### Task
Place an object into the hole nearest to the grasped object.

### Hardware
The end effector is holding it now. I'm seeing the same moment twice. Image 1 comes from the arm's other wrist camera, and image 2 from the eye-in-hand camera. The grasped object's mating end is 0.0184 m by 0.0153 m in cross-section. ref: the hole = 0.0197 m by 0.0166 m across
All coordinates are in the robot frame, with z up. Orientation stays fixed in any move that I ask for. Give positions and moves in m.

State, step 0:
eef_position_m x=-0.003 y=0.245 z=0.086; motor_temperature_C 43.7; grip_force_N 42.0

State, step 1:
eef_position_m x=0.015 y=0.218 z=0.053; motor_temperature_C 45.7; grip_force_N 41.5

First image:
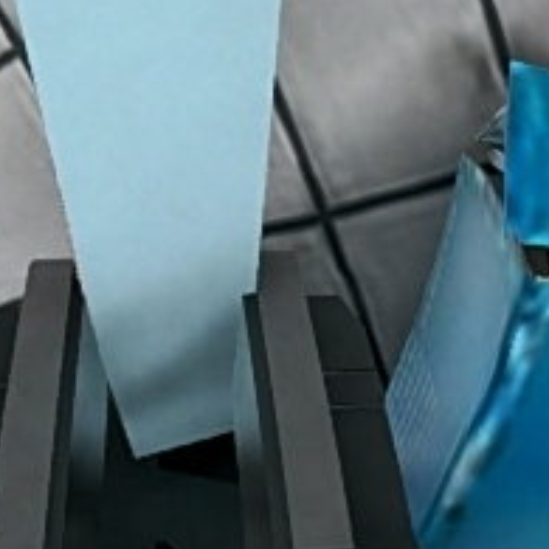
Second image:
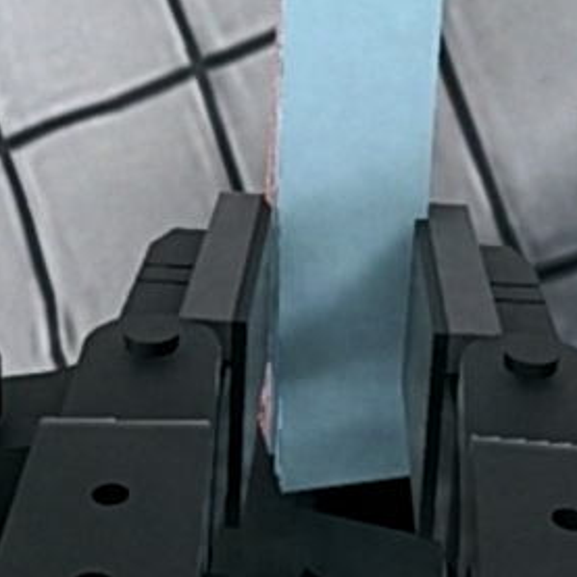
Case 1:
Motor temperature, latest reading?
45.7 C

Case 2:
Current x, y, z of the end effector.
x=0.015 y=0.218 z=0.053
